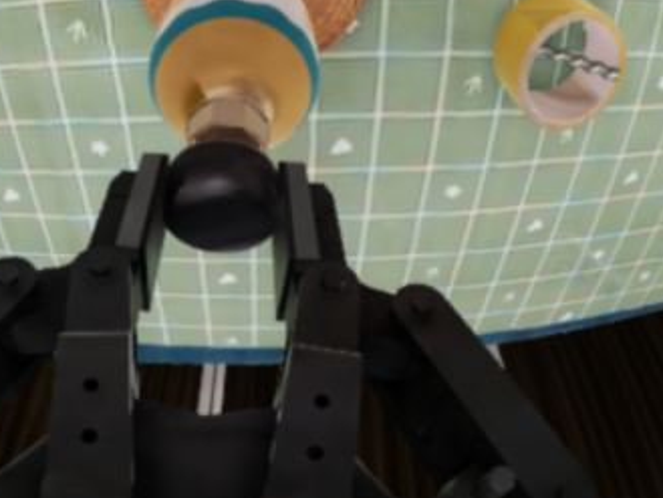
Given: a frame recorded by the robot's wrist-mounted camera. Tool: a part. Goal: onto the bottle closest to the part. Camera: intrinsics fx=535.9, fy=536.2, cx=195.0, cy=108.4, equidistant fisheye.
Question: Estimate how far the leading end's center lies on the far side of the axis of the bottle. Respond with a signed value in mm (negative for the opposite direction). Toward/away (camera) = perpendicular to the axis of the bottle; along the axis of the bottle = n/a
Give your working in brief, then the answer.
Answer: Leading end at [223, 173], bottle at [226, 156]
Gap along the axis ≈ 7.9 mm
Pushed straight on, it lands at [225, 156]
Its miss has a component of 0.8 px further from the camera
Scale that way ≈ 2.86 px/mm
Offset = 0.8 / 2.86 = 0.3 mm
So: 0.3
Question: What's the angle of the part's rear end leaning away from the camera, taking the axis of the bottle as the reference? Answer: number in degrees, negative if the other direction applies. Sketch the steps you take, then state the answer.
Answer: If it were straight, the part would be seen about 37° from end-on
It's seen about 50° from end-on
Its rear end leans 50 - 37 = 13° further from the camera, so its leading end points nearer to the camera
So: 13
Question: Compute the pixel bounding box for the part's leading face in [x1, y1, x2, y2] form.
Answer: [170, 135, 277, 205]
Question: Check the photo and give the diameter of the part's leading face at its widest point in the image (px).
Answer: 107 px
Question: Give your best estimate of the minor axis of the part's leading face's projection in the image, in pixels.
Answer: 69 px
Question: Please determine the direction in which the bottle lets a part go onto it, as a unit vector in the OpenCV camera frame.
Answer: [0.11, -0.50, 0.86]
